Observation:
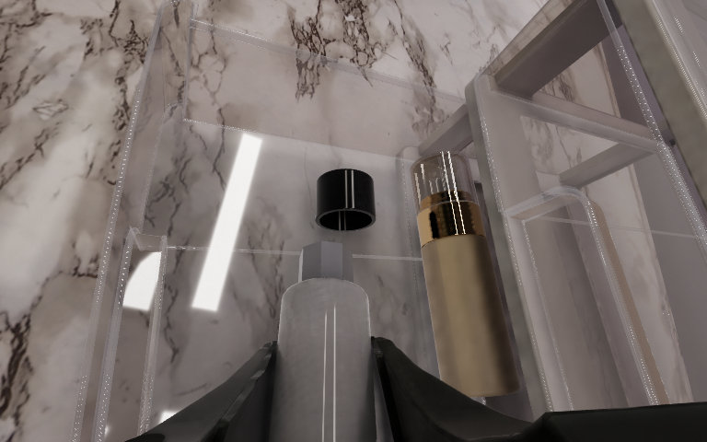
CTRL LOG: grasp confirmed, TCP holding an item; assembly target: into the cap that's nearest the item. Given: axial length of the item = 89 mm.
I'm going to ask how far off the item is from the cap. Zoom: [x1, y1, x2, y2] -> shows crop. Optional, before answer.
[190, 72, 560, 442]
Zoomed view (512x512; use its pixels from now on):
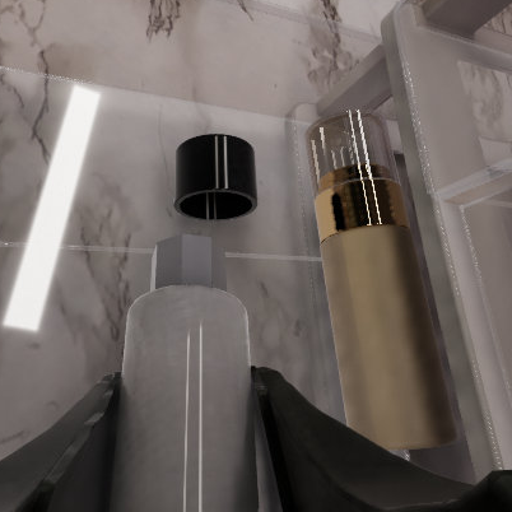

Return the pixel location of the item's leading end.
[188, 253]

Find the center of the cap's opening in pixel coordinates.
[216, 206]

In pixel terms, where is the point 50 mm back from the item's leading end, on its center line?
[186, 422]

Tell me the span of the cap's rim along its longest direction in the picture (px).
73 px

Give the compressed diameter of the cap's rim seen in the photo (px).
28 px

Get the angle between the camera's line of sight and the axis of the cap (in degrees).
68°

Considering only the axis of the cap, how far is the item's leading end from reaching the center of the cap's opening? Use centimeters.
1.75 cm

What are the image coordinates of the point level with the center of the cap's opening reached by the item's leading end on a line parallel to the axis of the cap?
[188, 201]

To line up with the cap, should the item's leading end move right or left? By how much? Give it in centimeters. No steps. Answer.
right, 0.91 cm

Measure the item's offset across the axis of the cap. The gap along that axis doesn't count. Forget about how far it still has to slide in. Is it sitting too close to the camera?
Yes

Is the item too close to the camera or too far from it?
Too close

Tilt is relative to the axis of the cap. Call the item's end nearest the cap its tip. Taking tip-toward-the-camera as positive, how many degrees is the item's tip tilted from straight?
-15 degrees

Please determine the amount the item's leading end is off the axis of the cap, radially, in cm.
1.01 cm

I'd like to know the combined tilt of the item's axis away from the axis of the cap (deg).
15°
